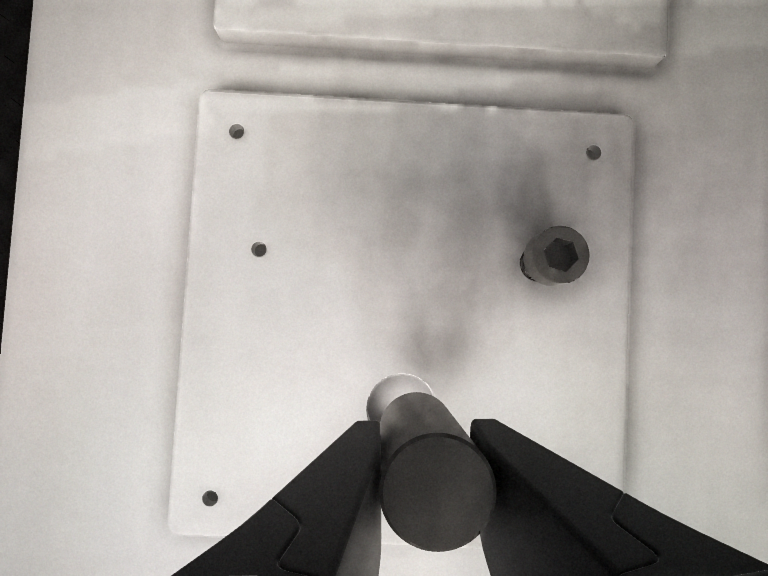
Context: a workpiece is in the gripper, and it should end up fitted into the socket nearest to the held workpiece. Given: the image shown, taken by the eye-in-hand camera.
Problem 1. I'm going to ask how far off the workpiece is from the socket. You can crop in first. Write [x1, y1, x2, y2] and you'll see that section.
[340, 330, 550, 540]
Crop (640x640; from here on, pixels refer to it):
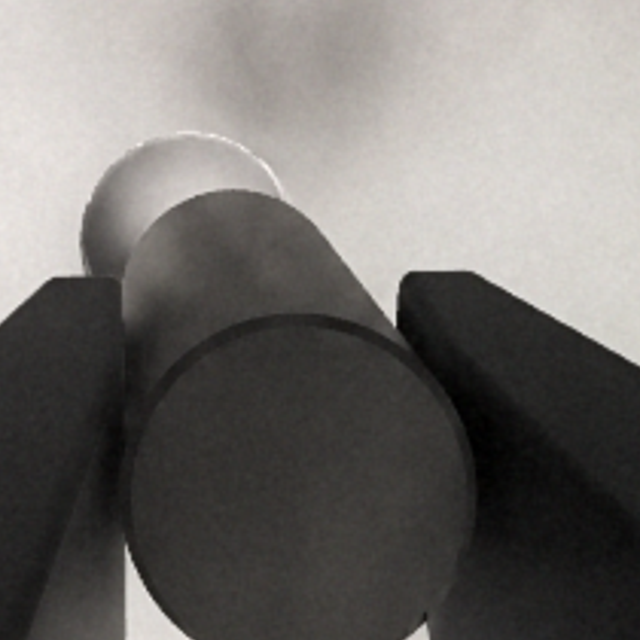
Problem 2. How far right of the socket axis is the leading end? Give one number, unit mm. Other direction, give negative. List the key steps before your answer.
Leading end at (232, 302), socket at (188, 241)
Gap along the axis ≈ 16.9 mm
Pushed straight in, it lands at (217, 266)
Its miss has a component of 28.7 px right
Scale that way ≈ 12.42 px/mm
Offset = 28.7 / 12.42 = 2.3 mm
Answer: +2.3
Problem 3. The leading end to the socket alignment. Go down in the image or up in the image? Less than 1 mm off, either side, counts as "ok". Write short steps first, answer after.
Leading end at (232, 302), socket at (188, 241)
Gap along the axis ≈ 16.9 mm
Pushed straight in, it lands at (217, 266)
Its miss has a component of 25.3 px down in the image
Scale that way ≈ 12.57 px/mm
Offset = 25.3 / 12.57 = 2.0 mm
Answer: up
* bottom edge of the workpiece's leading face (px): (233, 416)
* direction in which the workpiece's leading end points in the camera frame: [-0.01, 0.06, 1.00]
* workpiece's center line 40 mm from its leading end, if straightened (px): (292, 439)
